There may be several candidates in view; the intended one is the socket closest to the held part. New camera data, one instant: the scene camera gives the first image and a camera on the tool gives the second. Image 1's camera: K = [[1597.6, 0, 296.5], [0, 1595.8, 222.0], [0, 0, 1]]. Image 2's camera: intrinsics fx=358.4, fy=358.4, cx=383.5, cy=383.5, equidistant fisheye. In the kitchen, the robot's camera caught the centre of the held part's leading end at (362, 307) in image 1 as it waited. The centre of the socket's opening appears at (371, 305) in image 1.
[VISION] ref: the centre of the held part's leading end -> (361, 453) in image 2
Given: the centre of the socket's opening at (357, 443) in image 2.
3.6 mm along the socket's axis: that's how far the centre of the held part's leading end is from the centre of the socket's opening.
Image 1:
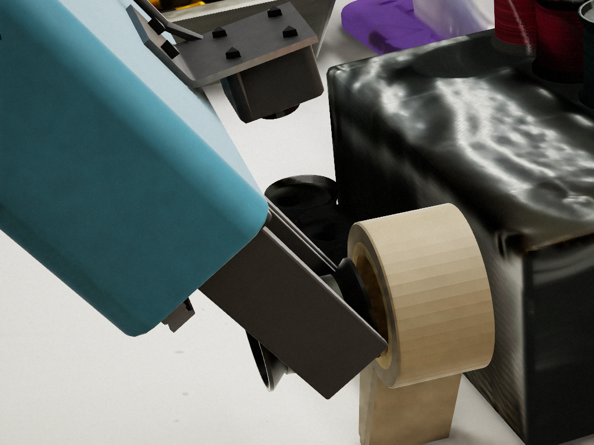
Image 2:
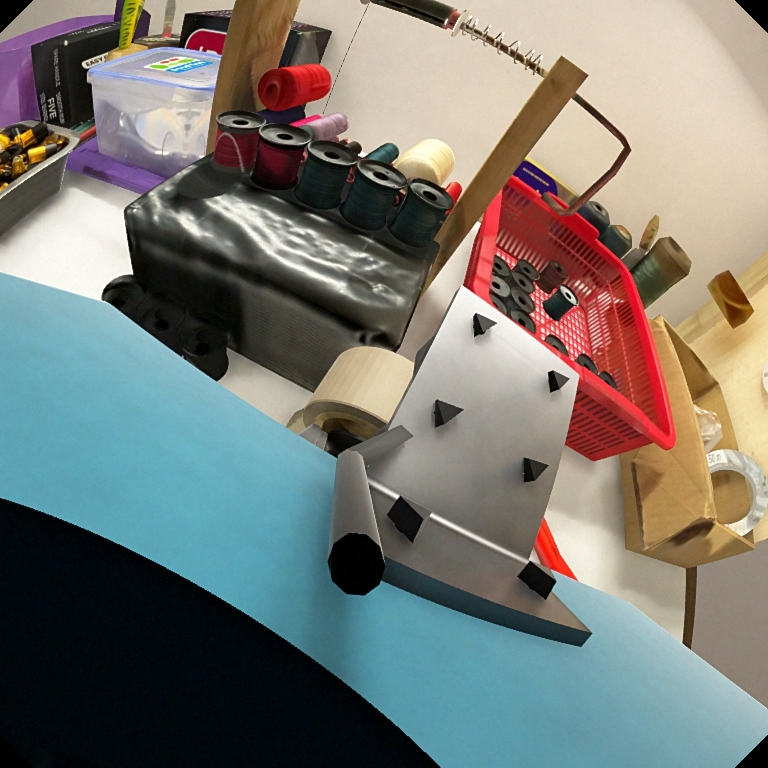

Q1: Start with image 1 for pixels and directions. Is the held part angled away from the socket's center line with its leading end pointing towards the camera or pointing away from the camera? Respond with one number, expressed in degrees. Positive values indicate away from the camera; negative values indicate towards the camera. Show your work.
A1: If it were straight, the held part would be seen about 78° from end-on
It's seen about 81° from end-on
Its rear end leans 81 - 78 = 3° away from the camera, so its leading end points towards the camera
So: -3

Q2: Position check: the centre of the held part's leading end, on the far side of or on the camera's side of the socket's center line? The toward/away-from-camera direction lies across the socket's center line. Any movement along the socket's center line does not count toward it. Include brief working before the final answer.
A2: Image 1: leading end at (362, 307), socket at (371, 305)
Image 2: leading end at (361, 453), socket at (357, 443)
Let g be the gap along the axis, d the offset away from image 1's camera, and s the offset downward in image 1
s ≈ -0.1 mm
In image 1 it looks 2.7 mm out along the axis: 0.98 g + 0.22 d = 2.7
In image 2 it looks 3.2 mm across the axis (right is positive): -0.91 d + 0.42 s = 3.2
Solving: g = 3.6 mm, d = -3.6 mm
So: camera's side

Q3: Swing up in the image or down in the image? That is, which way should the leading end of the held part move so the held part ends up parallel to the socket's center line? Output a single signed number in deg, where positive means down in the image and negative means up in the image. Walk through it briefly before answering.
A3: Leading end at (362, 307)
30 mm back along its center line: (266, 337)
If it were straight, that would be at (264, 328)
The difference has a component of 9.1 px down in the image
At about 3.42 px/mm, that's 9.1 / 3.42 = 2.7 mm
Its rear end leans asin(2.7 / 30) = 5° that way, so its leading end points up in the image
So: 5
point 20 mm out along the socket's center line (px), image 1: (307, 319)
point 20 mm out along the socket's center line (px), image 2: (335, 485)
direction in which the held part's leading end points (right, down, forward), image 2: [0.41, -0.76, 0.51]
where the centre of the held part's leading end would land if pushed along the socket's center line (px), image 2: (365, 445)
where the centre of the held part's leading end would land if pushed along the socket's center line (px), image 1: (374, 304)

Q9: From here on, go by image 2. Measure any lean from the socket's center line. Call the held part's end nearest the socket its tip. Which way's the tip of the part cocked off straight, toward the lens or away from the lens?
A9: Toward

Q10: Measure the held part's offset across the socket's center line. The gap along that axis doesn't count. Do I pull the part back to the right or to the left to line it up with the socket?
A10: left

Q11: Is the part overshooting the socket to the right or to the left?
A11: right
